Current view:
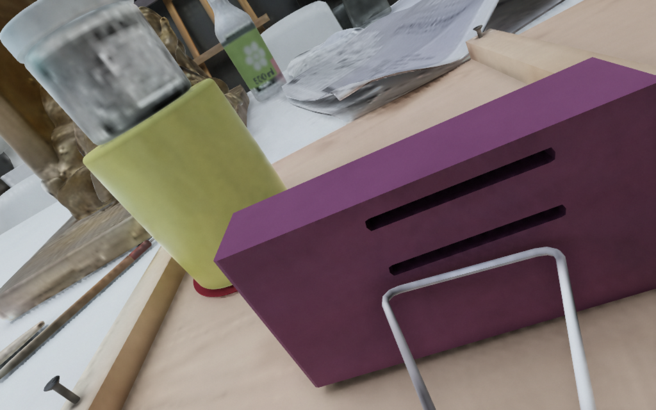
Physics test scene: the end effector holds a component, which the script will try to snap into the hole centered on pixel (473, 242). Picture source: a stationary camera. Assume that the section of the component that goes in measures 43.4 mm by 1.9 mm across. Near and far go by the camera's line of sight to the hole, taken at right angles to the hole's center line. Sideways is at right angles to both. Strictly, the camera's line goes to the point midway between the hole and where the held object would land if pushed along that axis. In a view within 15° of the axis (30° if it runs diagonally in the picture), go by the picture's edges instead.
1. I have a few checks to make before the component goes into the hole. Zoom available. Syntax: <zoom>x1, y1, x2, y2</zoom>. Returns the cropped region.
<zoom>250, 50, 610, 410</zoom>
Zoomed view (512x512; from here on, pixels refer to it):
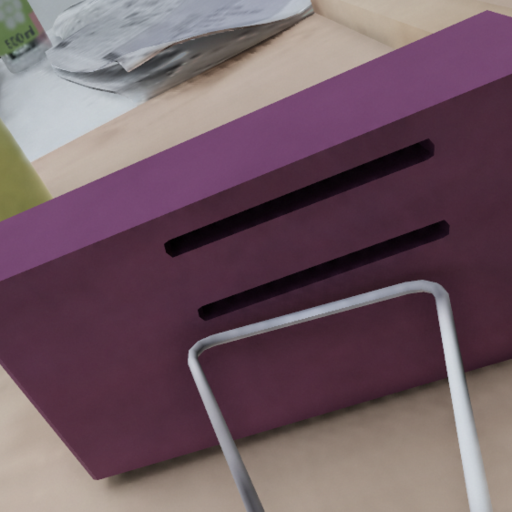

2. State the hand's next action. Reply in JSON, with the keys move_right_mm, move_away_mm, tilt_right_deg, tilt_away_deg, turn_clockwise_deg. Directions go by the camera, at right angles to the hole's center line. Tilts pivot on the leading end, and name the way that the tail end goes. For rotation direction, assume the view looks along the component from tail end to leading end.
{"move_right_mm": 5.1, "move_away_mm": -4.0, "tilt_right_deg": 1, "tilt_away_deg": 12, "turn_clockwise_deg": -3}
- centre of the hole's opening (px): (317, 273)
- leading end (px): (303, 312)
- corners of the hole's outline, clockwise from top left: (195, 308), (448, 218), (451, 234), (202, 322)
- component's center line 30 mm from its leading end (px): (354, 432)
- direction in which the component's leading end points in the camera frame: [0.12, -0.34, 0.93]
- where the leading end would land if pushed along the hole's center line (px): (298, 300)
